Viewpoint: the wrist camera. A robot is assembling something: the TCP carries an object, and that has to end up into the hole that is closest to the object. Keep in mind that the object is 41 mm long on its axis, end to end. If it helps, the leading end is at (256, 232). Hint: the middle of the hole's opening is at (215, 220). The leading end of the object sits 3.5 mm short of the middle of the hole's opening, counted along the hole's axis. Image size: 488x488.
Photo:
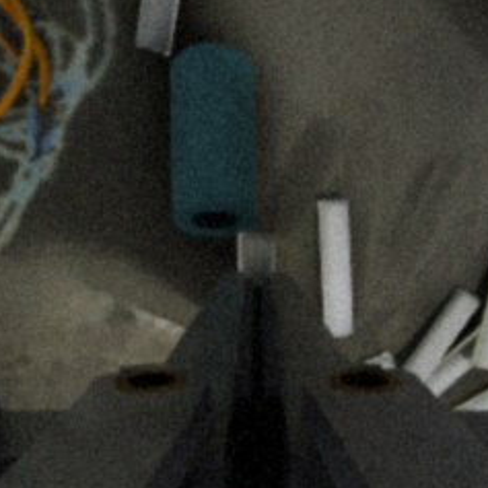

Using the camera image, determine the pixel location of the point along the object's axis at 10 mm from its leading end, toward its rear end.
(256, 280)

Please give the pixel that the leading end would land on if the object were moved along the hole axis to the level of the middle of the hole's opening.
(255, 216)

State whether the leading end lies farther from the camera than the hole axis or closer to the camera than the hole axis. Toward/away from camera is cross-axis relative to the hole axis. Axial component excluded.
Closer

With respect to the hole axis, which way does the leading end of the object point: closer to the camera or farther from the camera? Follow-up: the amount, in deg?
Closer, 20°

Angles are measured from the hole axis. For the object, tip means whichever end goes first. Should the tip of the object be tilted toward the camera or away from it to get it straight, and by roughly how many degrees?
Away from the camera, 20°
